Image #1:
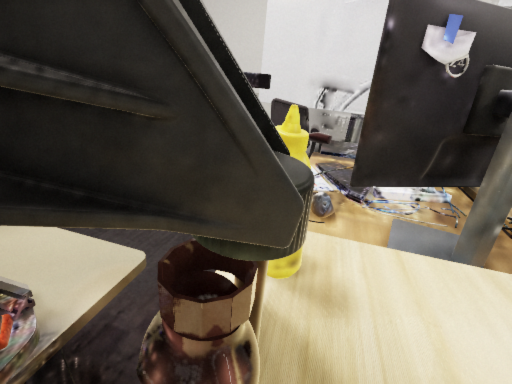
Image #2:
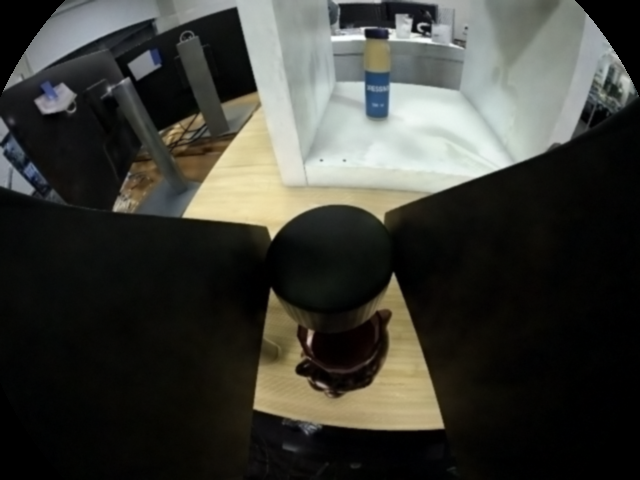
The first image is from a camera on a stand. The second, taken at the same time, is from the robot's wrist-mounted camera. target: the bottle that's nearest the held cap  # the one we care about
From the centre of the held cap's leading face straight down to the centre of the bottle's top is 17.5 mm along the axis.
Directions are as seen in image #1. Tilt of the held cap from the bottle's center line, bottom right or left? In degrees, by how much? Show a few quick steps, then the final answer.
Bottom at (249, 222)
10 mm back along its center line: (251, 194)
If it were straight, that would be at (252, 194)
The difference has a component of 0.6 px left
At about 3.28 px/mm, that's 0.6 / 3.28 = 0.2 mm
Its back end leans asin(0.2 / 10) = 1° that way, so its bottom points right
Final answer: 1 deg right
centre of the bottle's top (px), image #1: (209, 263)
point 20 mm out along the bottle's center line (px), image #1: (209, 212)
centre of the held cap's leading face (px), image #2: (332, 279)
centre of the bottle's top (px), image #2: (339, 327)
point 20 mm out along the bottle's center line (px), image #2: (337, 311)
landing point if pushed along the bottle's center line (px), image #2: (334, 298)
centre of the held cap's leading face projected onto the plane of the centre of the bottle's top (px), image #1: (245, 266)
